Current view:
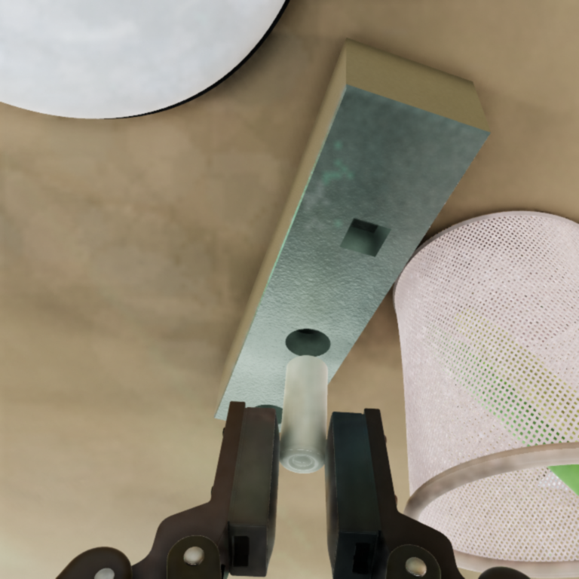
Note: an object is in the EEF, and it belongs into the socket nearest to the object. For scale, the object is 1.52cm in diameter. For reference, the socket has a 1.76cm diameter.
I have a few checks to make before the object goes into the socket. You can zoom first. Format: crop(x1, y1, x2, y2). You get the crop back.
crop(220, 290, 450, 520)
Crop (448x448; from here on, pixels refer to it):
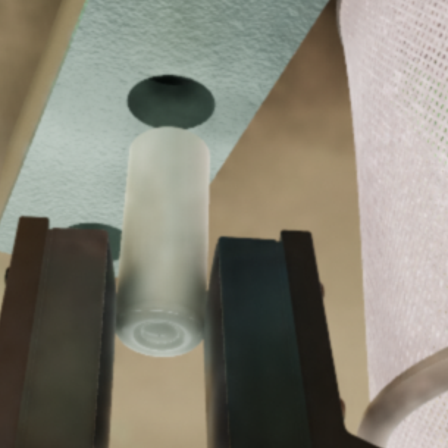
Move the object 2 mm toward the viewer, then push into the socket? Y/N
No. That move goes the wrong way. Tilt the object's back end 5° away from the viewer, pivoting on its leading end. Shift the object 2 mm away from the viewer. Then slide it straight in.
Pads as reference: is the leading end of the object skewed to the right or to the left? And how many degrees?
2° right
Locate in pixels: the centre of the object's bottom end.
(169, 152)
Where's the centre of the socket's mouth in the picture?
(171, 103)
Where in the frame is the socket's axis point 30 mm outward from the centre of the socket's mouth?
(162, 234)
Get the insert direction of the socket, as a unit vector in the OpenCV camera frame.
[0.07, -0.72, 0.69]
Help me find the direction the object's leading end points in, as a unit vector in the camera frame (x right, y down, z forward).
[0.07, -0.65, 0.75]
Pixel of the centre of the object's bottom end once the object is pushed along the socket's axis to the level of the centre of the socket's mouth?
(172, 98)
